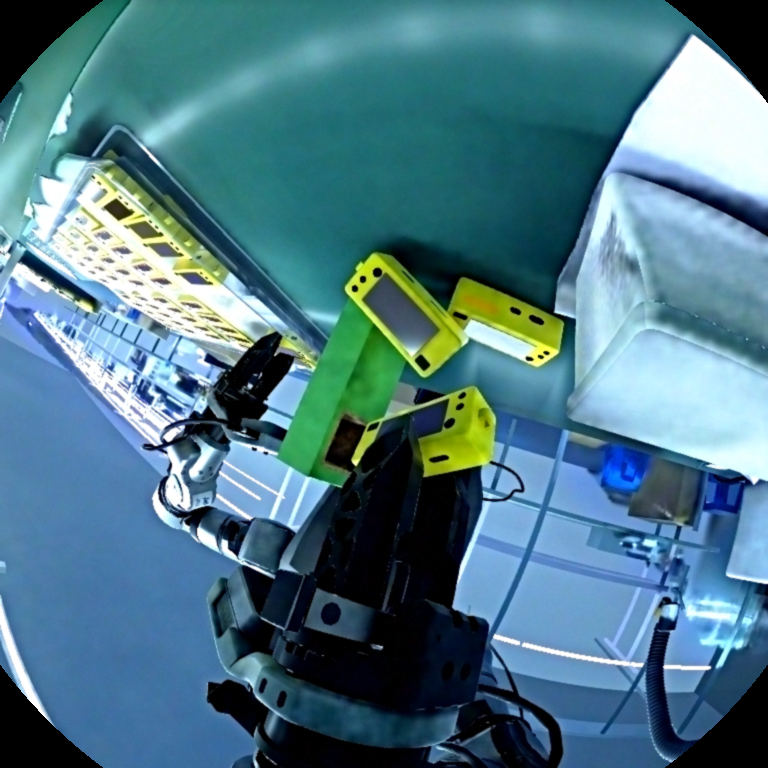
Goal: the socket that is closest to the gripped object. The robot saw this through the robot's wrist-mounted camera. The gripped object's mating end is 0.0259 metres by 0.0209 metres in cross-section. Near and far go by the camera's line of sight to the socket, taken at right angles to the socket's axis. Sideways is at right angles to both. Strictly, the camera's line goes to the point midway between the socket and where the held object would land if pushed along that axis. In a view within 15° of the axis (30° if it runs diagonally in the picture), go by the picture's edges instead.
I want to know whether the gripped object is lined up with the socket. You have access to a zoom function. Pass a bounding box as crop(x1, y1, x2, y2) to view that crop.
crop(250, 300, 570, 620)
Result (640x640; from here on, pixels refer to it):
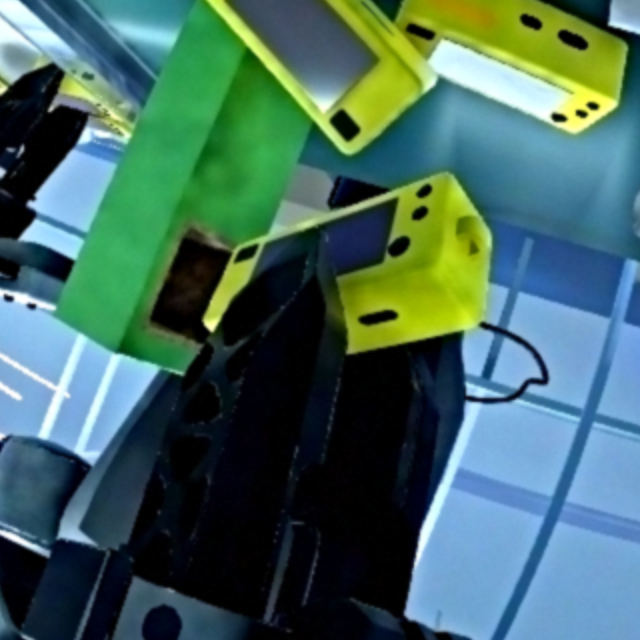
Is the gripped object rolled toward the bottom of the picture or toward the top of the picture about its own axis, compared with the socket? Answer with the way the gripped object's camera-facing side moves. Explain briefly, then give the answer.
Across its leading end, its midline runs from [216, 282] to [267, 332]
Matched to the socket, that would run from [213, 296] to [270, 318]
So it's rolled about 22° toward the top of the picture
So: up
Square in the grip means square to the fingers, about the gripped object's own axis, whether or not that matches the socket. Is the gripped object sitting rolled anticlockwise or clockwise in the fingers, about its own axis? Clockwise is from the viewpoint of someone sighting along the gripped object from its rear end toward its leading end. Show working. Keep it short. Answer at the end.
Across its leading end, its midline runs from [216, 282] to [267, 332]
Square in the fingers, that would run from [215, 285] to [268, 329]
So it's rolled about 5° clockwise
So: clockwise
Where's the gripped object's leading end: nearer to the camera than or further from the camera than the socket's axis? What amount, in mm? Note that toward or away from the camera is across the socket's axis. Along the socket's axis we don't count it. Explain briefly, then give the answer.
Leading end at [243, 308], socket at [197, 288]
Gap along the axis ≈ 23.1 mm
Pushed straight in, it lands at [184, 286]
Its miss has a component of 13.1 px nearer to the camera
Scale that way ≈ 2.73 px/mm
Offset = 13.1 / 2.73 = 4.8 mm
So: 4.8 mm nearer
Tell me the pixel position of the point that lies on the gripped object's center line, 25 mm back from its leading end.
[323, 286]
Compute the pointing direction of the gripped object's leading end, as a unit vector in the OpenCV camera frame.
[-0.74, 0.32, 0.60]
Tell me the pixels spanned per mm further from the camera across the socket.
2.7
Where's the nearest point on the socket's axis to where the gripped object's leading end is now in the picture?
[256, 310]
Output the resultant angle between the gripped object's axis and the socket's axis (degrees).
25
